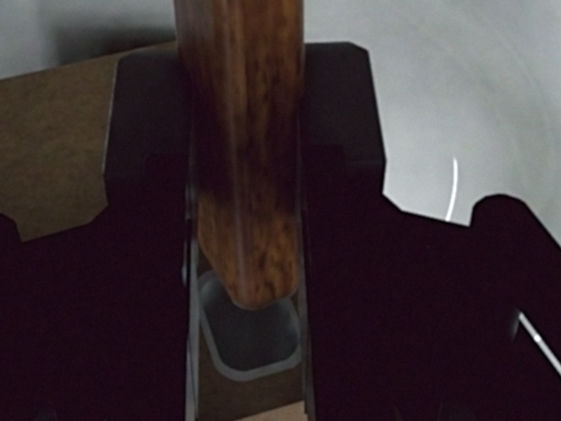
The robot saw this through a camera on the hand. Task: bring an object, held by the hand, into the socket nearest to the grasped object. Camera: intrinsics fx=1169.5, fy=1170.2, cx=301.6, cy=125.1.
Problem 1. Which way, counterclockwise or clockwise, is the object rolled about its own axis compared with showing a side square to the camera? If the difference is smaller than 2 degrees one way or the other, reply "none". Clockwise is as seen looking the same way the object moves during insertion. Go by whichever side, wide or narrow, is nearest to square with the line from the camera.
counterclockwise

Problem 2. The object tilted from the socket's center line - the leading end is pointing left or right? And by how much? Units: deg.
0 degrees

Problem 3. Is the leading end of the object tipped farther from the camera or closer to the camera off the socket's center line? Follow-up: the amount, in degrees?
0 degrees

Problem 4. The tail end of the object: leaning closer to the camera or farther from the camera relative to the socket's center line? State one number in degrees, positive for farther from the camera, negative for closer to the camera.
0

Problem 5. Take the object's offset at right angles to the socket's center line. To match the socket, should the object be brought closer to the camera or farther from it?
Farther

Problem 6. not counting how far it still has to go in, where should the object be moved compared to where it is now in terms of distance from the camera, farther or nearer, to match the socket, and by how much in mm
farther, 2.0 mm

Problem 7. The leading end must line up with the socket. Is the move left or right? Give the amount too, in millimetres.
0.4 mm left

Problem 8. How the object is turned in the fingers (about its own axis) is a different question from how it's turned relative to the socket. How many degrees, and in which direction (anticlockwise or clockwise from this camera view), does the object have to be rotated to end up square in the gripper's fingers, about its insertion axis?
25°, clockwise

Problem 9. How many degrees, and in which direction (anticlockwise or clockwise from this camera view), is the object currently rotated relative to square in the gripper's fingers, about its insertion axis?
25°, anticlockwise

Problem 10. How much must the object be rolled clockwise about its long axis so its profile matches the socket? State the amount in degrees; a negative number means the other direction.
10

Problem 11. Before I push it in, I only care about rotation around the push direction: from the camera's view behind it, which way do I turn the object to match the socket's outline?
Clockwise
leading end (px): (248, 269)
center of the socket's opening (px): (248, 317)
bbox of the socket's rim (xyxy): [199, 267, 298, 371]
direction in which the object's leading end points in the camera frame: [-0.01, 0.69, 0.73]
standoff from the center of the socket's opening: 13.4 mm
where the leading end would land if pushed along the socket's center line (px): (251, 329)
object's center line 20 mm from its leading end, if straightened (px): (243, 165)
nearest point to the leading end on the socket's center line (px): (245, 257)
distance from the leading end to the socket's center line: 2.0 mm
